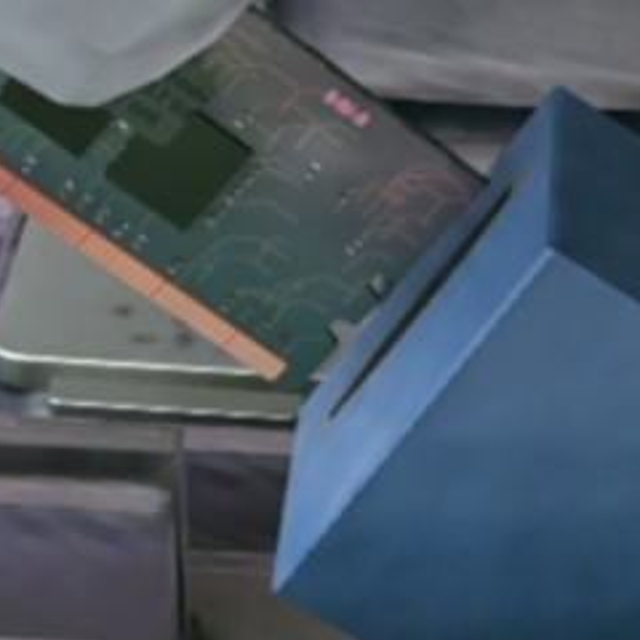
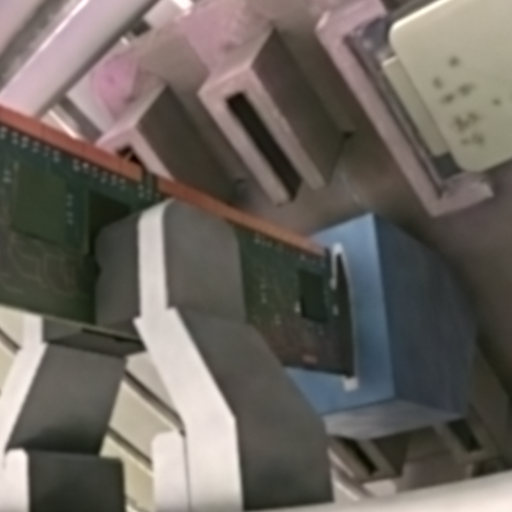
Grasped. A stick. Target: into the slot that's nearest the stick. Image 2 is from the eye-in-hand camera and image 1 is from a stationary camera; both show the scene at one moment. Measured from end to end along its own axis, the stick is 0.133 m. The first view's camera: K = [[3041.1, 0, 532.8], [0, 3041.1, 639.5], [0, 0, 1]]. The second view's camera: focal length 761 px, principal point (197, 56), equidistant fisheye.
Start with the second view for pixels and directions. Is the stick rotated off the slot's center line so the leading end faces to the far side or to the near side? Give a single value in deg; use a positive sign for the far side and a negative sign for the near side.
3
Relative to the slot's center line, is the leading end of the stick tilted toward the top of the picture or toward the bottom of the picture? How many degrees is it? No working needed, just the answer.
4 degrees up
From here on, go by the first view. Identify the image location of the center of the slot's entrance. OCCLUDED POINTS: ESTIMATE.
(417, 307)
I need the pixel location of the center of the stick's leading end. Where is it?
(388, 290)
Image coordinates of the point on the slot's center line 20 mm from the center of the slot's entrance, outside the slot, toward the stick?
(240, 199)
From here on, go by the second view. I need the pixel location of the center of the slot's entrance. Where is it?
(344, 314)
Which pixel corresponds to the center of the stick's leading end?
(336, 311)
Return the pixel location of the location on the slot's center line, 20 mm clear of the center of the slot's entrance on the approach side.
(295, 293)
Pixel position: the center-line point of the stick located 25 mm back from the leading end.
(273, 292)
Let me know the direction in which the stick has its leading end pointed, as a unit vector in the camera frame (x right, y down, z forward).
[0.65, 0.40, 0.64]
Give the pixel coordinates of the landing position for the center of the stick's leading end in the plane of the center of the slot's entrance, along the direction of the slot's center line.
(344, 314)
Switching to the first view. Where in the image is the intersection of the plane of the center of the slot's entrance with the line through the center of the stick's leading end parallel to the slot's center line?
(417, 307)
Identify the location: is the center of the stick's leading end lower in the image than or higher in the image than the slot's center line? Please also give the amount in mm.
0.1 mm lower
